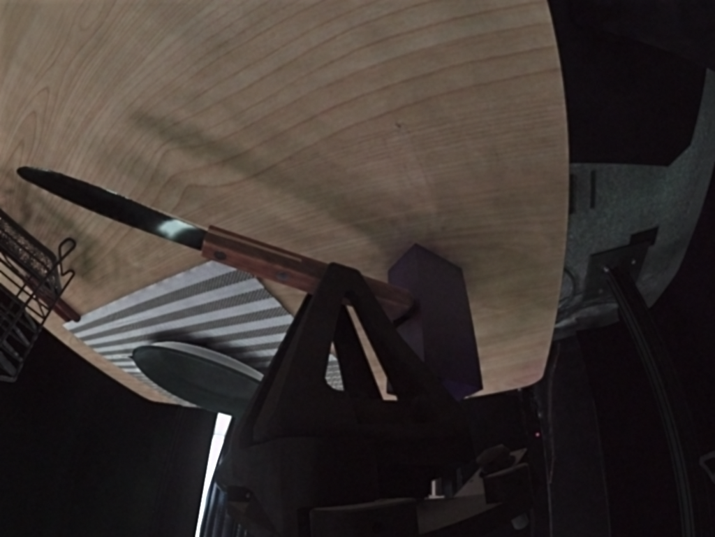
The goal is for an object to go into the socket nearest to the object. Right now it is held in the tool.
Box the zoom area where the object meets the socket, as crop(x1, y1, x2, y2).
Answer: crop(340, 260, 440, 360)
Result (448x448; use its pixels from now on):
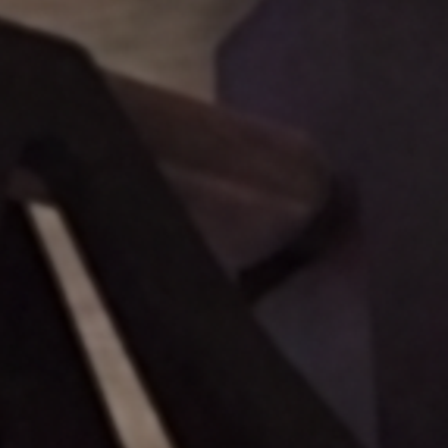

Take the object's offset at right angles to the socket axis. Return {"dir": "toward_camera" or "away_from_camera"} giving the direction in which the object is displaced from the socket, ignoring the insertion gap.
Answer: {"dir": "toward_camera"}

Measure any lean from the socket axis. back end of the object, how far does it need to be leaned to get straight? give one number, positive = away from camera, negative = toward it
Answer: +4°

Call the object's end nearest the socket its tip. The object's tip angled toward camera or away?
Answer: away

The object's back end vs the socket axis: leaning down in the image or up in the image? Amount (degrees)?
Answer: Down, 5°
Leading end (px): (296, 208)
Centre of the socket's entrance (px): (281, 241)
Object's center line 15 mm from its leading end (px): (184, 172)
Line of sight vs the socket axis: 60°
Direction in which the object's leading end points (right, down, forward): [0.87, 0.31, 0.39]
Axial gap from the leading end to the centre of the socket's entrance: 1.8 mm
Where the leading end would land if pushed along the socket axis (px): (309, 214)
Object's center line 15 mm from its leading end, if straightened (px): (184, 160)
